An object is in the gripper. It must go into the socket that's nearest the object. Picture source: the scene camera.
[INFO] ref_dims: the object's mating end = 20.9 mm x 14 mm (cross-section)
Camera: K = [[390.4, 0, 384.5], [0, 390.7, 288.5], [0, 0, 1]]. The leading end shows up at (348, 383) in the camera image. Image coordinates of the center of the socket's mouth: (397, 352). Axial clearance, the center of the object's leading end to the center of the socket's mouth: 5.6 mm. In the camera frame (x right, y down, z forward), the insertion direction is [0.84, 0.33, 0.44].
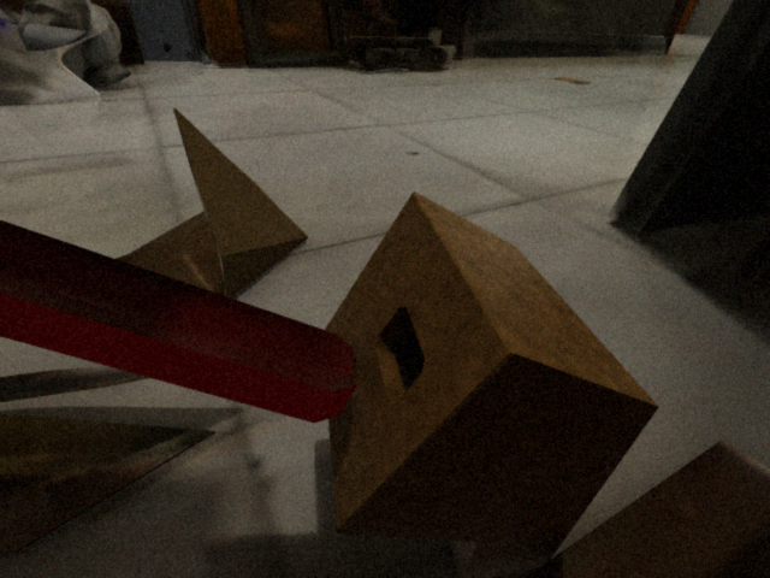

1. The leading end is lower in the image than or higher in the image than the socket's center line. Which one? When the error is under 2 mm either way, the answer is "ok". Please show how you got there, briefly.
Leading end at (348, 383), socket at (397, 352)
Gap along the axis ≈ 5.6 mm
Pushed straight in, it lands at (367, 388)
Its miss has a component of 42.5 px down in the image
Scale that way ≈ 4.17 px/mm
Offset = 42.5 / 4.17 = 10.2 mm
Final answer: lower

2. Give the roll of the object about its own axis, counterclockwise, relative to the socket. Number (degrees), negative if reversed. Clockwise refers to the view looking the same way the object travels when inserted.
+4

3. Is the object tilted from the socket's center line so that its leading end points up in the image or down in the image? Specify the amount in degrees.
2° down

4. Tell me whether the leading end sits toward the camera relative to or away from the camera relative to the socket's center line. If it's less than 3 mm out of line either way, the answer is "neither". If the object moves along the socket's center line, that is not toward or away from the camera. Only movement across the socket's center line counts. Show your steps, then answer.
Leading end at (348, 383), socket at (397, 352)
Gap along the axis ≈ 5.6 mm
Pushed straight in, it lands at (367, 388)
Its miss has a component of 19.1 px away from the camera
Scale that way ≈ 2.0 px/mm
Offset = 19.1 / 2.0 = 9.6 mm
Final answer: away

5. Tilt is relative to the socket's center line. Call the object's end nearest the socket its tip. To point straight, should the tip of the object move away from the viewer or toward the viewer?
away

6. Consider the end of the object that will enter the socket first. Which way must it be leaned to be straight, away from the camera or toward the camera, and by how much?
Away from the camera, 12°

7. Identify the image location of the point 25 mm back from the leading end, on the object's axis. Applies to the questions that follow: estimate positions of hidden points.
(248, 351)

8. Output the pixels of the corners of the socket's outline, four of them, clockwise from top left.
(404, 301), (427, 366), (389, 410), (374, 342)

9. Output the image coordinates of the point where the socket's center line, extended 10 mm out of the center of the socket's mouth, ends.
(360, 341)

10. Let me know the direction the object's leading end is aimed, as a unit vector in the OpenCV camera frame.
[0.91, 0.35, 0.24]

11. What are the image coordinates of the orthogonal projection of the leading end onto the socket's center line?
(377, 346)
